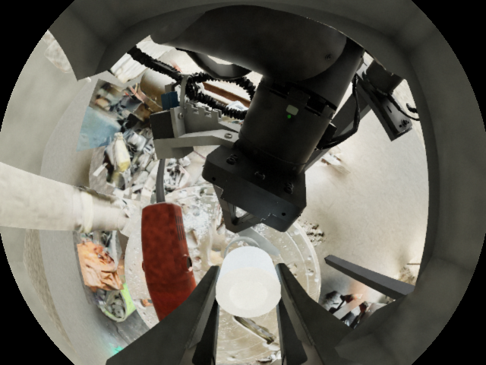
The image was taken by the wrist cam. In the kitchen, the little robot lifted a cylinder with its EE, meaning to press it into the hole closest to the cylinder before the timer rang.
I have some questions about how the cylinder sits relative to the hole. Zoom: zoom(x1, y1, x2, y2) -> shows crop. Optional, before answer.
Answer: zoom(180, 200, 310, 330)
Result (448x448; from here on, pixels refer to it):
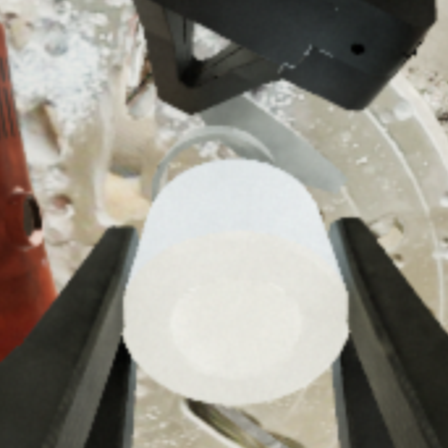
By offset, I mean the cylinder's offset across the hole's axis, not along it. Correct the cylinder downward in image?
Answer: Yes
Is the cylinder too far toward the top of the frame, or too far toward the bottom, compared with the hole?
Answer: Too far toward the top
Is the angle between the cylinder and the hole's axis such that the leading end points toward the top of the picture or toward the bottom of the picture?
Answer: Up
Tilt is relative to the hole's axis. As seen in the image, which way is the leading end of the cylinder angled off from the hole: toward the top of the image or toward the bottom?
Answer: top
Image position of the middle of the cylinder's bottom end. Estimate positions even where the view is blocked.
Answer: (233, 235)
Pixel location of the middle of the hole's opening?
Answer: (216, 197)
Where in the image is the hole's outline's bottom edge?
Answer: (216, 252)
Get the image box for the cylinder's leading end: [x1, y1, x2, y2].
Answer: [146, 156, 320, 304]
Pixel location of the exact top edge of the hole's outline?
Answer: (216, 140)
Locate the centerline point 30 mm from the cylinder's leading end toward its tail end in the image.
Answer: (235, 323)
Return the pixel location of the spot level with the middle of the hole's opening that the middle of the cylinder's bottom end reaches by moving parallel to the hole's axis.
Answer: (235, 177)
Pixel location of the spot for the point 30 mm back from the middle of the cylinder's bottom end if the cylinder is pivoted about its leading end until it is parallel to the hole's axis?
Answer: (232, 291)
